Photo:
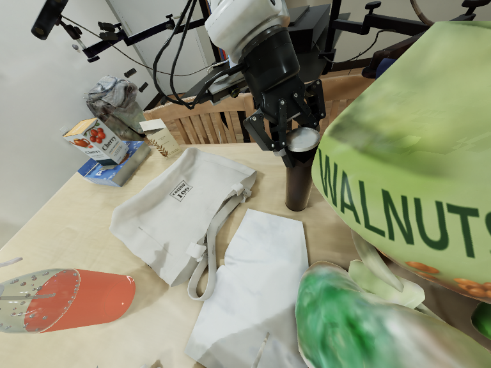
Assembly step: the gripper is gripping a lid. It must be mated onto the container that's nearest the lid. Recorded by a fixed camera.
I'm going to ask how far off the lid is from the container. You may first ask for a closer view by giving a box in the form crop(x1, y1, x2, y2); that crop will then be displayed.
crop(260, 100, 360, 200)
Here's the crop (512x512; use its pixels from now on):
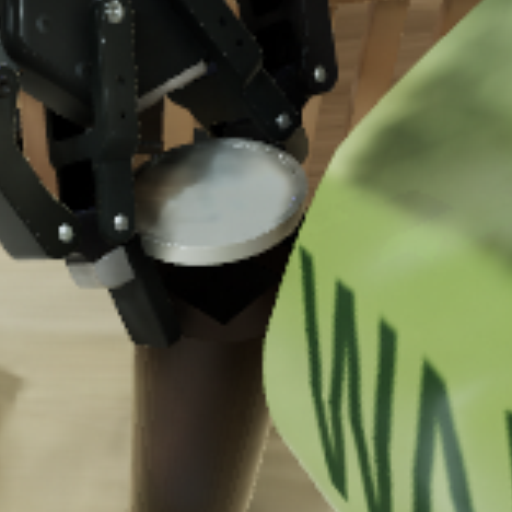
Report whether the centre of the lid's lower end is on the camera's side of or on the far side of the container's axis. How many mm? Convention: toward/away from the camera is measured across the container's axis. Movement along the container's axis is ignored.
far side, 8.2 mm
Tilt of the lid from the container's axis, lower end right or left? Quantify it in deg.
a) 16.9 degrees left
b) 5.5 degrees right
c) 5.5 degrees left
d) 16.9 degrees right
b
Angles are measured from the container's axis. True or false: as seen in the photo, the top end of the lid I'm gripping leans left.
True
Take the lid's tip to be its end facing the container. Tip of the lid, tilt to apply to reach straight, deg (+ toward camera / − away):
-4.0°
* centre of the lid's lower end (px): [208, 208]
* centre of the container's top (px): [218, 280]
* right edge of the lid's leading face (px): [305, 204]
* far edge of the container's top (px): [225, 224]
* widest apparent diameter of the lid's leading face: 188 px
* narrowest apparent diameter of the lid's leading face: 107 px
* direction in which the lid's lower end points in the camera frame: [0.26, 0.63, 0.73]
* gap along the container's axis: 23.4 mm
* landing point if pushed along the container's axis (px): [202, 262]
